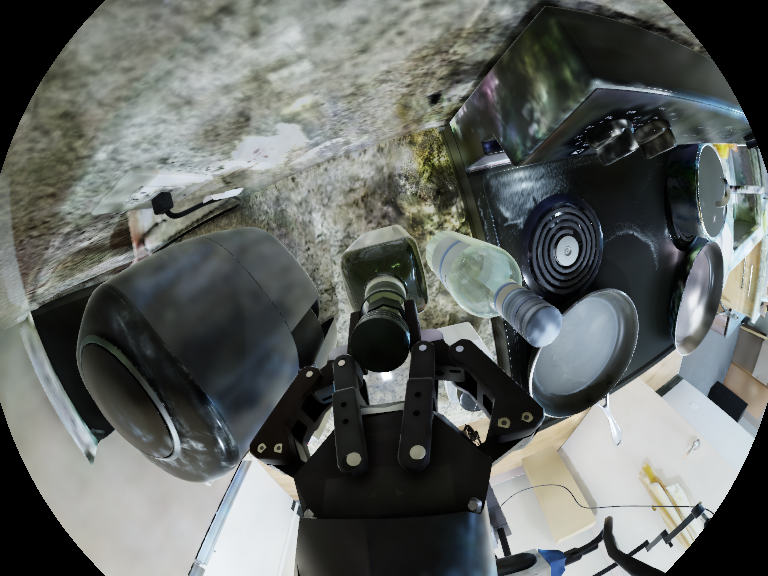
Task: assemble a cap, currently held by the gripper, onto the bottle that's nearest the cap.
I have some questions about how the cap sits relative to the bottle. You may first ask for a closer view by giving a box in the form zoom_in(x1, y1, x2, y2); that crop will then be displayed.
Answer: zoom_in(330, 270, 430, 370)
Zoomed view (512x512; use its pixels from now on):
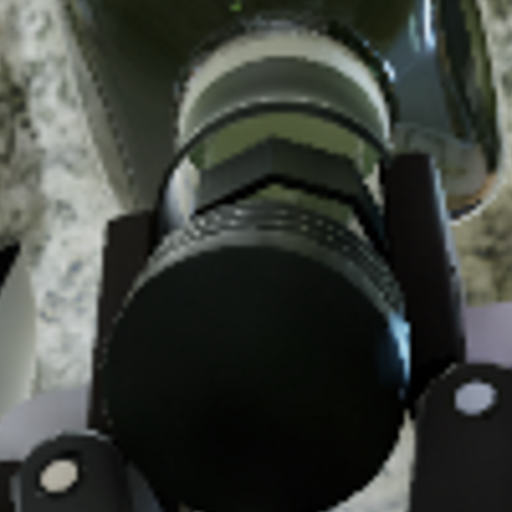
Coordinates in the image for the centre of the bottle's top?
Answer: (283, 278)
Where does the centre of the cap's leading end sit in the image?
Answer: (268, 333)
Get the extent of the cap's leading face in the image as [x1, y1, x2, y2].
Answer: [130, 198, 408, 458]
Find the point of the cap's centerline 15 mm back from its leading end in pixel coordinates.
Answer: (254, 386)
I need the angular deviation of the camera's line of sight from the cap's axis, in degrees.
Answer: 22 deg
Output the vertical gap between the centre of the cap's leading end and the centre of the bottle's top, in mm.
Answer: 5.1 mm
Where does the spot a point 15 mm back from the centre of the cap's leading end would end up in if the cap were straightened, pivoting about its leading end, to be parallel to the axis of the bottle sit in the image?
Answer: (266, 397)
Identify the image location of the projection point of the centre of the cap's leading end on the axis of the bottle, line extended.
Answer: (283, 297)
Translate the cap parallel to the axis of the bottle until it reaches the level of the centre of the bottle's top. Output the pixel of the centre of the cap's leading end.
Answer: (268, 314)
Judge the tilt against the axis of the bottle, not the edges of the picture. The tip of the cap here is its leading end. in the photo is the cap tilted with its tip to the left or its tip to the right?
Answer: right
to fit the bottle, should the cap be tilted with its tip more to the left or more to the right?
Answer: left
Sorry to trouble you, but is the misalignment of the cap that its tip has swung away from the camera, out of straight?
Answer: Yes
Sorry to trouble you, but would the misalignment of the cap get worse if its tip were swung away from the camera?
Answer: Yes
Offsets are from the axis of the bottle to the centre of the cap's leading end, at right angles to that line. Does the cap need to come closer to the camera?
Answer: Yes.
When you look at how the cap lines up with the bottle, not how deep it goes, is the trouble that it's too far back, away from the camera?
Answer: Yes
